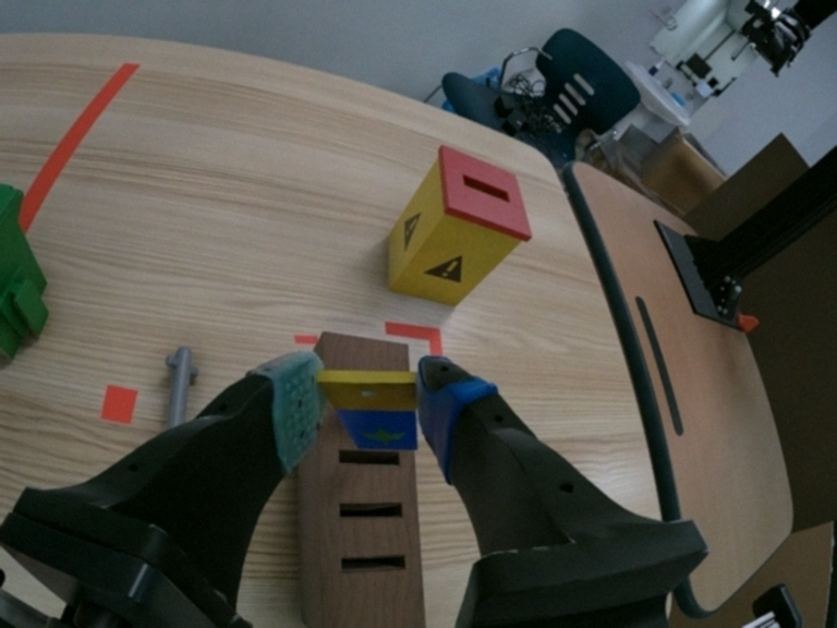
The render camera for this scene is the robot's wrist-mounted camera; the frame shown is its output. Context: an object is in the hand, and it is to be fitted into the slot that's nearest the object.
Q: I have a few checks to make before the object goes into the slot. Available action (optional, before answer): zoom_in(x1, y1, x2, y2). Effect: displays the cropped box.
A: zoom_in(300, 220, 630, 550)
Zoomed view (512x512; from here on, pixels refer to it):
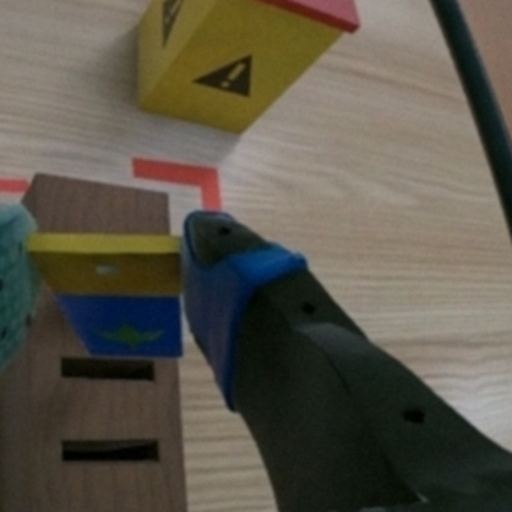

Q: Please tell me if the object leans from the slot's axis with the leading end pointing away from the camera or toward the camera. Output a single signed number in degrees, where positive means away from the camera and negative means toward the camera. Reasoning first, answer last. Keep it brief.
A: Leading end at [136, 351]
50 mm back along its center line: [117, 293]
If it were straight, that would be at [224, 303]
The difference has a component of 76.9 px toward the camera
At about 4.22 px/mm, that's 76.9 / 4.22 = 18.2 mm
Its rear end leans asin(18.2 / 50) = 21° that way, so its leading end points away from the camera
Answer: 21

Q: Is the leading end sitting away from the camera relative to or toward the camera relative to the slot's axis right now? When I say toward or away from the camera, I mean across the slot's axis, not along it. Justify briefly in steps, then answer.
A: Leading end at [136, 351], slot at [107, 370]
Gap along the axis ≈ 12.9 mm
Pushed straight in, it lands at [120, 360]
Its miss has a component of 16.2 px away from the camera
Scale that way ≈ 3.15 px/mm
Offset = 16.2 / 3.15 = 5.1 mm
Answer: Away

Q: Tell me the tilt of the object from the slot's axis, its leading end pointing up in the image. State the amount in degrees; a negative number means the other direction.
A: -14

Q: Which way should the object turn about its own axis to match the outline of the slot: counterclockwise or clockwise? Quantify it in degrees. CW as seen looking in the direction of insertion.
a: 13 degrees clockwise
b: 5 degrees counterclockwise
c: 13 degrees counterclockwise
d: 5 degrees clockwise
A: b
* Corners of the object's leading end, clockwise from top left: [90, 344], [183, 346], [183, 357], [90, 355]
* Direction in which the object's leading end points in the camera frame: [0.01, 0.53, 0.85]
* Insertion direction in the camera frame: [-0.43, 0.47, 0.77]
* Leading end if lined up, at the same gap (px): [123, 362]
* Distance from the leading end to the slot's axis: 5.2 mm
